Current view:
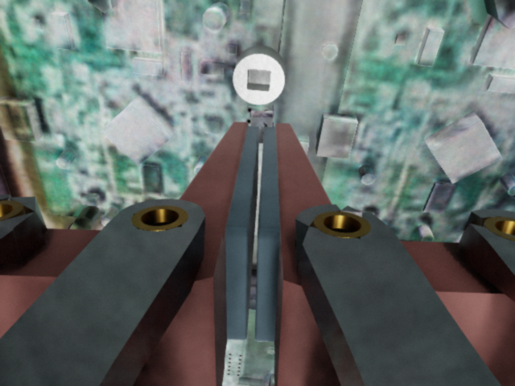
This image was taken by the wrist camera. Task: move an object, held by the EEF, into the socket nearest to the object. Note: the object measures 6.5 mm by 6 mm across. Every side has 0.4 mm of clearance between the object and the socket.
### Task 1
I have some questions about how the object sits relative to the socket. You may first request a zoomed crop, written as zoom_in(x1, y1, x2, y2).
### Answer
zoom_in(220, 60, 320, 160)
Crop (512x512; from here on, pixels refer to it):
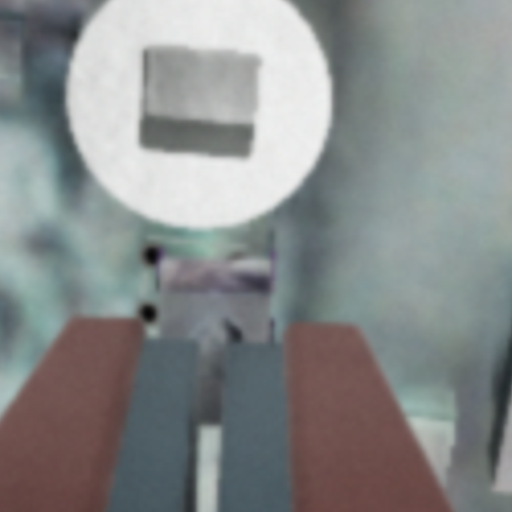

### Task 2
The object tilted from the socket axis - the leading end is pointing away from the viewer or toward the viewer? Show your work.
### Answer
Leading end at [217, 289]
10 mm back along its center line: [211, 396]
If it were straight, that would be at [208, 371]
The difference has a component of 25.6 px away from the viewer
At about 17.25 px/mm, that's 25.6 / 17.25 = 1.5 mm
Its tail end leans asin(1.5 / 10) = 9° that way, so its leading end points toward the viewer
=> Toward

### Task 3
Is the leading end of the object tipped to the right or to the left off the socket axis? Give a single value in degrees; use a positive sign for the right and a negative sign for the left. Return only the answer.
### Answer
-2

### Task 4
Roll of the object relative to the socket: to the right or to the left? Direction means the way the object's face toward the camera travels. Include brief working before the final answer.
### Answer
Across its leading end, its midline runs from [159, 288] to [274, 290]
Matched to the socket, that would run from [159, 285] to [274, 294]
So it's rolled about 4° to the left
=> Left

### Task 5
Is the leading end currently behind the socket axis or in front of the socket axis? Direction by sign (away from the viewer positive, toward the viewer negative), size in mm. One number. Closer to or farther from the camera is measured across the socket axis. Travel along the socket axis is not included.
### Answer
3.1

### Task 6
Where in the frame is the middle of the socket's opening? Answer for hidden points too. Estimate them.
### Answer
[198, 102]

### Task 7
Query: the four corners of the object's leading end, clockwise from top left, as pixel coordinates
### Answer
[158, 247], [276, 249], [273, 330], [160, 328]

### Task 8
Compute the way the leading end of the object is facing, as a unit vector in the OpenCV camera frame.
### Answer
[0.04, -0.70, 0.72]

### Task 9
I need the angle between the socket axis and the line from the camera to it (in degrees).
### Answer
20

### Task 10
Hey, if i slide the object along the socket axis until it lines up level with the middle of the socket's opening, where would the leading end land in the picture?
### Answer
[231, 155]
